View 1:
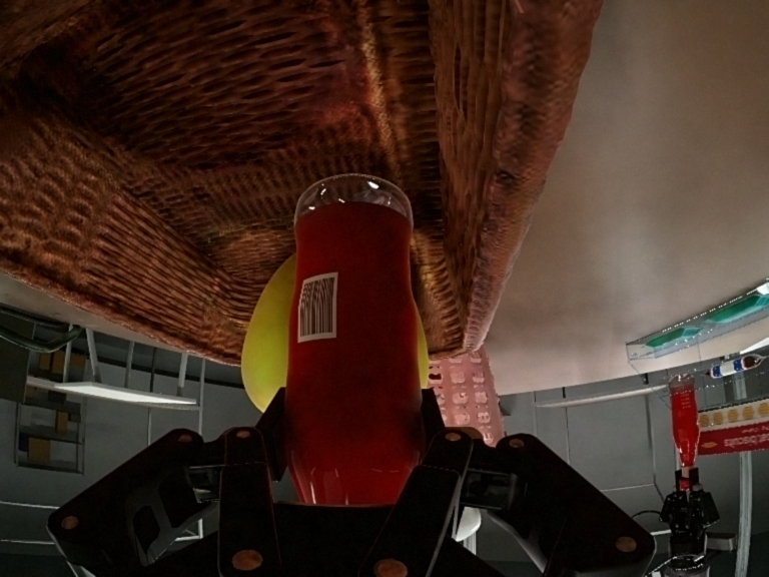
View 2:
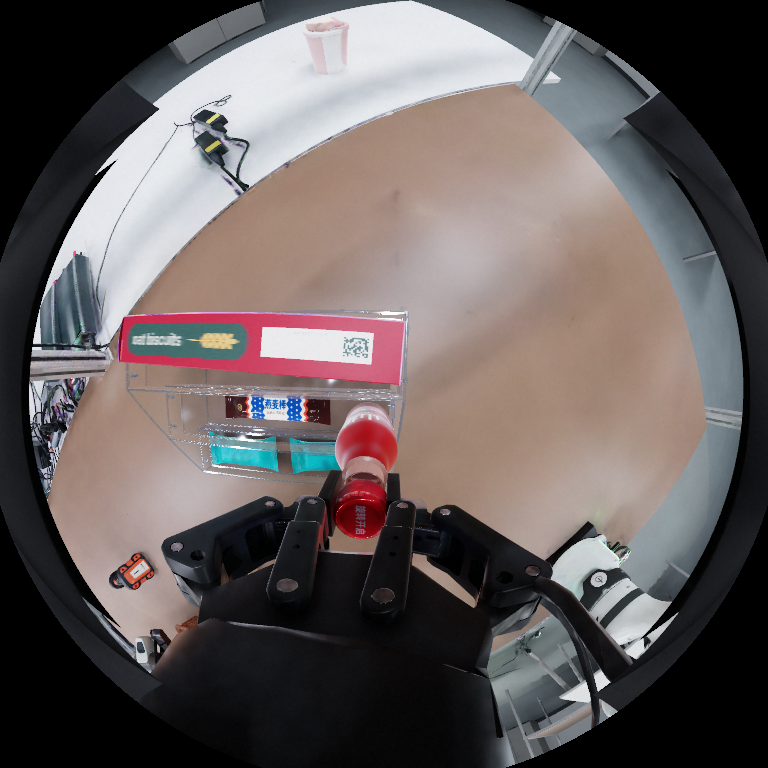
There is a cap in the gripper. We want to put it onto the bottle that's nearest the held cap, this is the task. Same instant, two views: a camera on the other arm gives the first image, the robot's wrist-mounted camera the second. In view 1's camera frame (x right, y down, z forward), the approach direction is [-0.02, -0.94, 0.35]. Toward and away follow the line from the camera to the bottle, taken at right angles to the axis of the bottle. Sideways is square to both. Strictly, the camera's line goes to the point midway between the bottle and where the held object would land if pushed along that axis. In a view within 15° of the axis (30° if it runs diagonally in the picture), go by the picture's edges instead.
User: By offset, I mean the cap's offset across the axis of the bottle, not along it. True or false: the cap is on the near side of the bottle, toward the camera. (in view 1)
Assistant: True
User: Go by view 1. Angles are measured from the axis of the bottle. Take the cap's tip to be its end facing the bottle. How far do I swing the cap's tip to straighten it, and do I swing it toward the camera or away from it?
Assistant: 3°, toward the camera
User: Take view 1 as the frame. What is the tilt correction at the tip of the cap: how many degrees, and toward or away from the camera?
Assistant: 3° toward the camera
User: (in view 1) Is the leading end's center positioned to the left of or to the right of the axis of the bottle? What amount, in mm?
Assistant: 3 mm left
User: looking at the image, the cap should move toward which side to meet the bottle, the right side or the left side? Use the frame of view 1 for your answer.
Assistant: the right side
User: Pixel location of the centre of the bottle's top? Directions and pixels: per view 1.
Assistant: [688, 475]
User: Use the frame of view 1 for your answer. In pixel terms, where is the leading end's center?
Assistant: [686, 478]
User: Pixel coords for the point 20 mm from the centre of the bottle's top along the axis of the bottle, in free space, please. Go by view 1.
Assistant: [688, 486]
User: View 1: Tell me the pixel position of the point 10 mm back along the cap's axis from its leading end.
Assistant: [686, 484]
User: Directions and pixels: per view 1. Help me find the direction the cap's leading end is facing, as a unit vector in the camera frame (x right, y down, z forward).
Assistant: [0.02, -0.92, 0.38]
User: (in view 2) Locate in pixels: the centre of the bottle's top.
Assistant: [363, 490]
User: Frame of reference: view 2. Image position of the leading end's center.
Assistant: [362, 500]
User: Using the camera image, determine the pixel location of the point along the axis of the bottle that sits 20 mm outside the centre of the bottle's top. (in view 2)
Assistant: [362, 507]
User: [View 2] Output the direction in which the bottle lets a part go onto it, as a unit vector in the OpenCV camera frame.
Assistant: [-0.04, -0.07, 1.00]
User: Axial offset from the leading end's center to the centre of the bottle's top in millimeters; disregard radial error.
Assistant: 5 mm
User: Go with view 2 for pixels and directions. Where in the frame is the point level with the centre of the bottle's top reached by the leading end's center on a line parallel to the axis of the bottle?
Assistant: [363, 497]
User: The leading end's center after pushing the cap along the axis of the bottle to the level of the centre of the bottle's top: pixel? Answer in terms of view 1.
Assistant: [686, 476]
